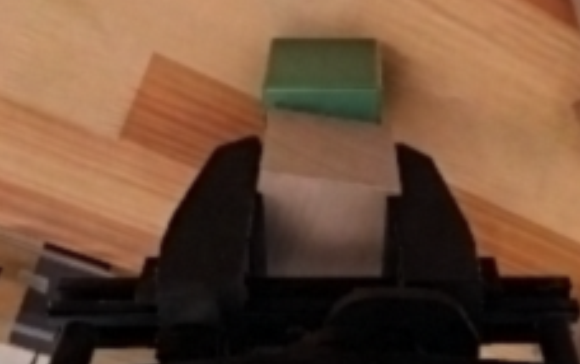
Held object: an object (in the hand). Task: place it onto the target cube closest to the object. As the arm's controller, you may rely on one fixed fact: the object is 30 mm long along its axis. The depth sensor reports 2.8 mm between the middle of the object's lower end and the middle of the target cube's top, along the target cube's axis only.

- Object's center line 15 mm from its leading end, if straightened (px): (321, 202)

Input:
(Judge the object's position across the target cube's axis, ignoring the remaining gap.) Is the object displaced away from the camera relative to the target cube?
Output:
Yes

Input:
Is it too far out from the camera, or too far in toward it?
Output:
Too far out from the camera, 6.2 mm.
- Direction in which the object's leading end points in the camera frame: [-0.08, -0.57, 0.82]

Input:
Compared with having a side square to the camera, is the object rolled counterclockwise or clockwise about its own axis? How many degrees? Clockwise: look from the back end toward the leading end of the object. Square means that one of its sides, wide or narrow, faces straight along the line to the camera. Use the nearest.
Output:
8° clockwise
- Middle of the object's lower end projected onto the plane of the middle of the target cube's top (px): (323, 159)
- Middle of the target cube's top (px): (323, 139)

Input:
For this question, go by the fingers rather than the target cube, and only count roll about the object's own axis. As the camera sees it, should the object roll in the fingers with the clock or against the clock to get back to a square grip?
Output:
against the clock

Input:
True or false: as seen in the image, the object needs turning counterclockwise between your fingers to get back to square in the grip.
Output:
True
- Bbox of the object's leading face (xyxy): [256, 105, 392, 220]

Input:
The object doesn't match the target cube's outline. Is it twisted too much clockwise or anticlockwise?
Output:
clockwise

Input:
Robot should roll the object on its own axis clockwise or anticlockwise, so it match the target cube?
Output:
anticlockwise

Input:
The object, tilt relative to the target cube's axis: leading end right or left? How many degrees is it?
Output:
1° left
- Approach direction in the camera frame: [-0.06, -0.61, 0.79]

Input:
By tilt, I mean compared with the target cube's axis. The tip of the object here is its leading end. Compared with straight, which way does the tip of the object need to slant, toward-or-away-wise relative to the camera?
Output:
Toward the camera
